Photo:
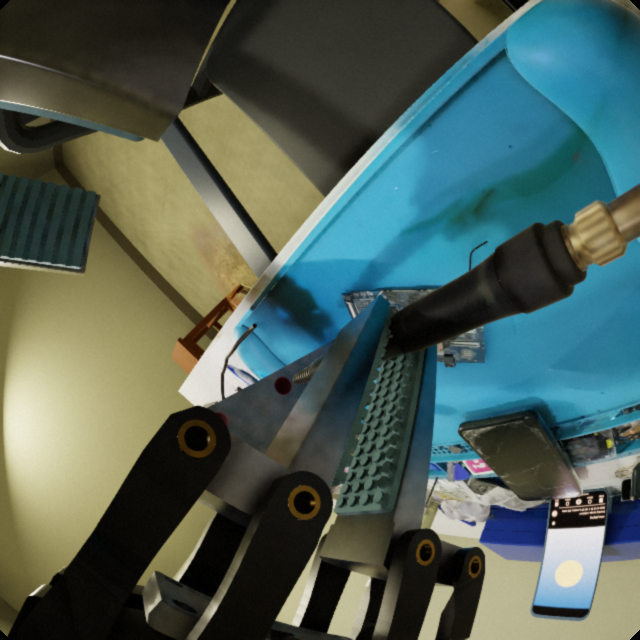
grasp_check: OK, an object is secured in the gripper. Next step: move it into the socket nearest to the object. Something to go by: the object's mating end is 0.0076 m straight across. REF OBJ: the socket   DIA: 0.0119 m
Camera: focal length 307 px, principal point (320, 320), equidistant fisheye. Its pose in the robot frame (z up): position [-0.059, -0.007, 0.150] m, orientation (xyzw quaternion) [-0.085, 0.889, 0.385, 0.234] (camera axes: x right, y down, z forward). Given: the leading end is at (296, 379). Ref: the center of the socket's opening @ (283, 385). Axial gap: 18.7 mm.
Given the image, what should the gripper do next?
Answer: Tilt the object's rear end 9° away from the camera, pivoting on its leading end. Shift the object 1.6 mm toward the camera. Then guide it straight in.
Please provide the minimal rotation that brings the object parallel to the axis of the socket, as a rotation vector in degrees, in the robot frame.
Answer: [6, -5, -4]
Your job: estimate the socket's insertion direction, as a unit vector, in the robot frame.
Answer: [0.60, 0.80, 0.00]
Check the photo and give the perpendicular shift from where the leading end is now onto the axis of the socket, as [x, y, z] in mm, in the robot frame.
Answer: [0.5, -0.4, 1.5]
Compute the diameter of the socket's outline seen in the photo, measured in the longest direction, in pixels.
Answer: 17 px
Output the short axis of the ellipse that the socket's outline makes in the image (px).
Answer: 15 px
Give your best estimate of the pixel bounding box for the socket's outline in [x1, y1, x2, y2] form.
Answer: [275, 377, 290, 394]
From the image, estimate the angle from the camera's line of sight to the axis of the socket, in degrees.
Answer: 26°
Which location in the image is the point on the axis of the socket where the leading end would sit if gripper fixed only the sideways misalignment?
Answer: (294, 380)
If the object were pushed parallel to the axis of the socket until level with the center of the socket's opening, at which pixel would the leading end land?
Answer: (285, 384)
